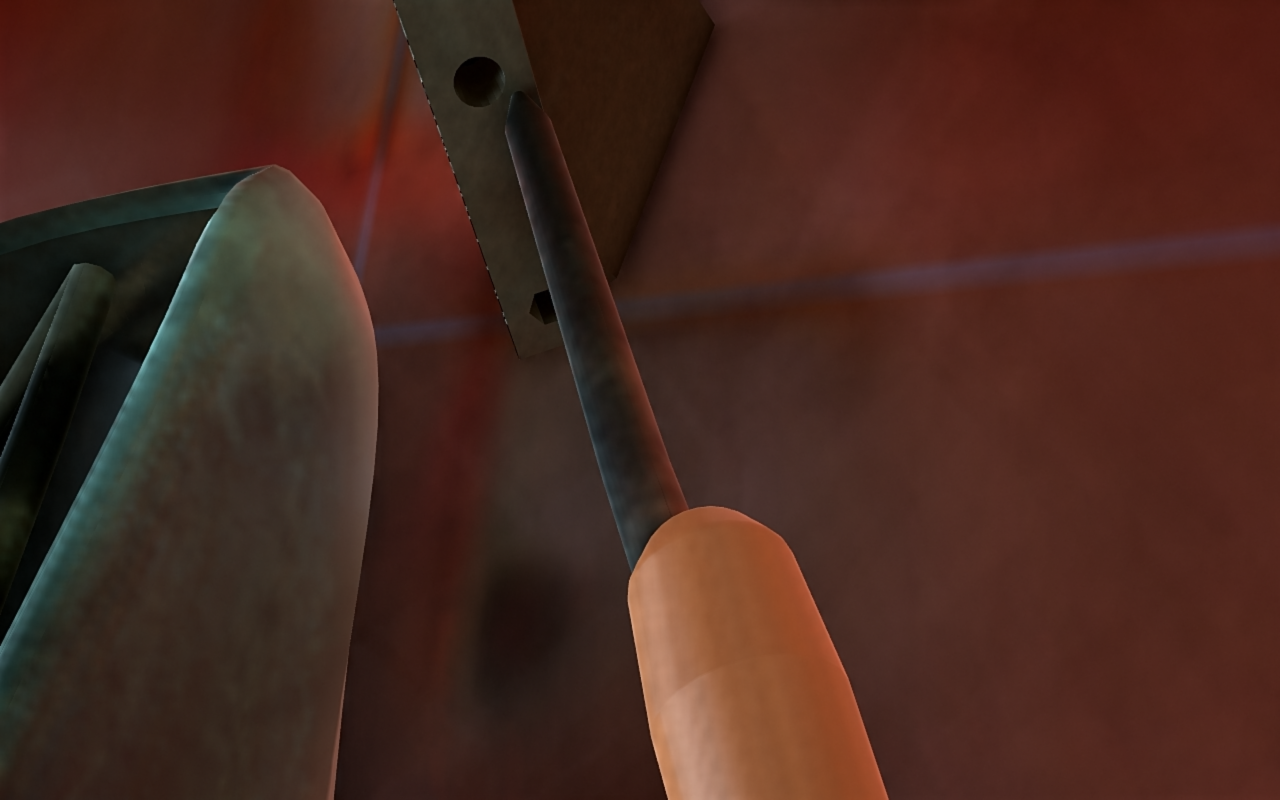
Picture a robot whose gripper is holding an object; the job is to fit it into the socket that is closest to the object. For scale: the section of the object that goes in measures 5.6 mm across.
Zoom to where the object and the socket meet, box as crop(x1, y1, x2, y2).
crop(400, 0, 620, 220)
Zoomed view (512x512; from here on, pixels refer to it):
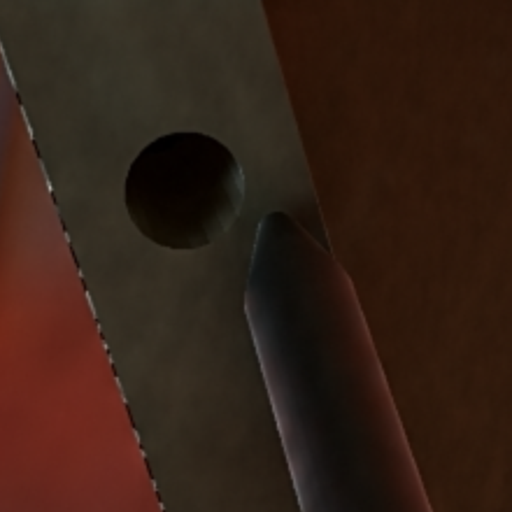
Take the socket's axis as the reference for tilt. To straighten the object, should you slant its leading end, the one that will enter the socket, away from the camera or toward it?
away
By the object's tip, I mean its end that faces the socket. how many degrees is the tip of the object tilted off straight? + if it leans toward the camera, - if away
+4°
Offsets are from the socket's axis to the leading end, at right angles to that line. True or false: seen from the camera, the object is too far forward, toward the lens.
False
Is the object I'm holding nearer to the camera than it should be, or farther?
It's farther than it should be.
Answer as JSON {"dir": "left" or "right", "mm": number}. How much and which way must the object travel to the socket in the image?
{"dir": "left", "mm": 3.6}
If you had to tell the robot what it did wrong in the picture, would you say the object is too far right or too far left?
I'd say it's too far right.
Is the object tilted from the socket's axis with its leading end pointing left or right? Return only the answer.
right
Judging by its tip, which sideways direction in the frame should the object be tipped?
Left
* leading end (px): (277, 228)
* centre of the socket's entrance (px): (185, 191)
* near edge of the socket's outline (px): (159, 136)
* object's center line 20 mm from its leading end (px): (333, 424)
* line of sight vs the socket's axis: 22 degrees
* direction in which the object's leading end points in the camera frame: [-0.21, -0.66, 0.73]
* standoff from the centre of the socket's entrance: 1.0 mm
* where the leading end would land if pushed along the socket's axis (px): (274, 222)
